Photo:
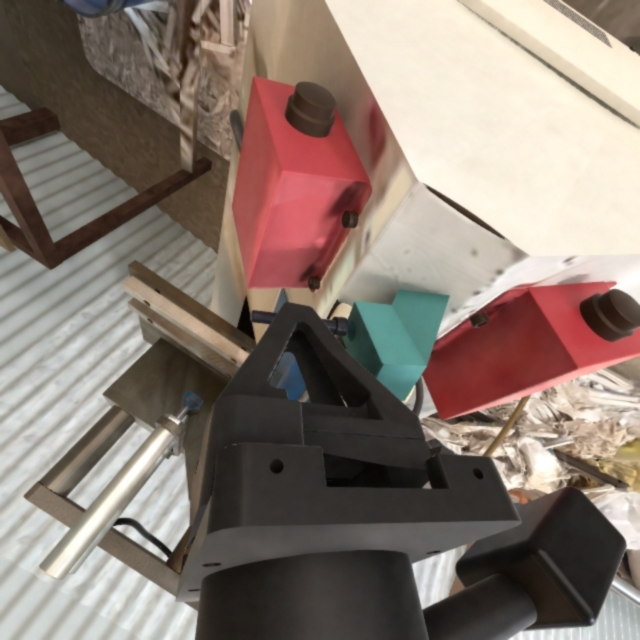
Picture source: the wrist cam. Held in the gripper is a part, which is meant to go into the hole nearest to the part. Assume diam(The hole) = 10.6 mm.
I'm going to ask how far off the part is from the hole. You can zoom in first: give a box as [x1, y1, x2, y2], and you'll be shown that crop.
[290, 280, 390, 380]
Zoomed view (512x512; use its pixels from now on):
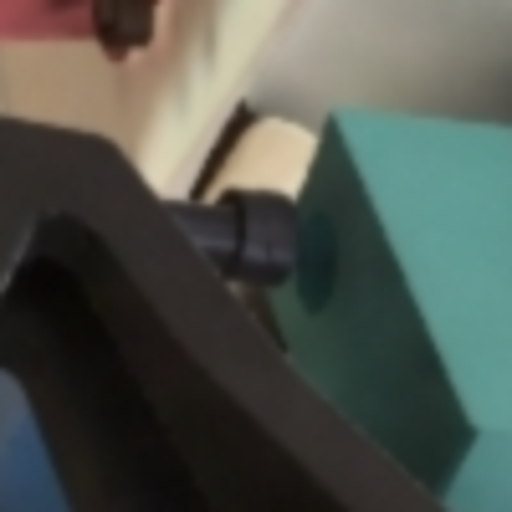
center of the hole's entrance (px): [315, 263]
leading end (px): [279, 241]
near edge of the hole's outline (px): [337, 265]
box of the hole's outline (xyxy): [295, 210, 337, 316]
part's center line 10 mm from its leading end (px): [188, 230]
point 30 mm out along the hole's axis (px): [26, 239]
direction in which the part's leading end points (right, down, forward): [0.93, 0.12, 0.36]
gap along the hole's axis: 3.7 mm
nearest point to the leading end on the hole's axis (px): [281, 260]
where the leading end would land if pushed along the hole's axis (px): [313, 244]
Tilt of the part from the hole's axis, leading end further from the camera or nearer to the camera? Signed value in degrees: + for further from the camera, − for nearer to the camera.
+4.1
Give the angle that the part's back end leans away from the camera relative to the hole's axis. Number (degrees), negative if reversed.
-4.1
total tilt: 4.4°
